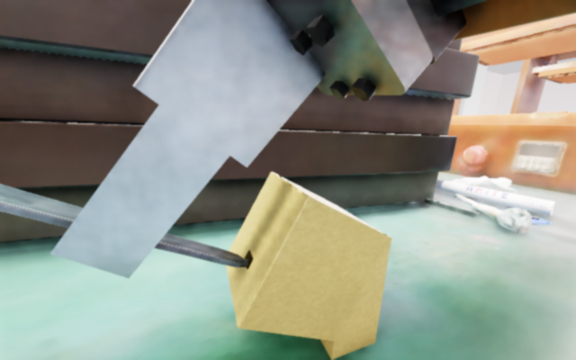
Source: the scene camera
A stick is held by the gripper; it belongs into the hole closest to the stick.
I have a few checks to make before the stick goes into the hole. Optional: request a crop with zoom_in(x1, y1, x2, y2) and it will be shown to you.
zoom_in(150, 210, 260, 320)
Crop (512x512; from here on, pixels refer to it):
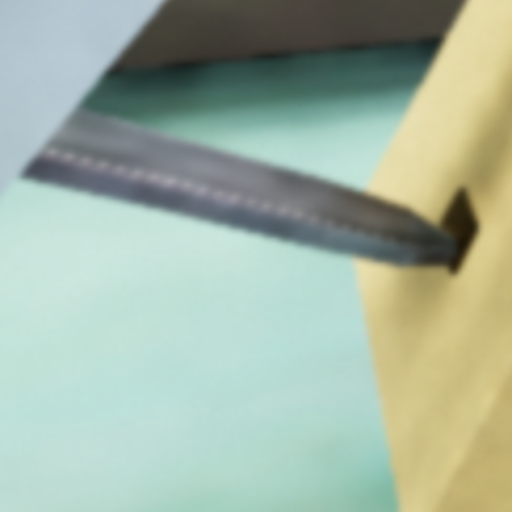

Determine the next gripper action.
Twist the stick 14° counterclockwise, as seen from its back end. Shift the stick 2 mm up in the image. Then slide it straight in.
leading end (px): [452, 251]
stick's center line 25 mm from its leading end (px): [97, 157]
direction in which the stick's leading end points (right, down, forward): [0.80, 0.41, 0.43]
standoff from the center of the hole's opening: 0 mm
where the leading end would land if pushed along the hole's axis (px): [452, 251]
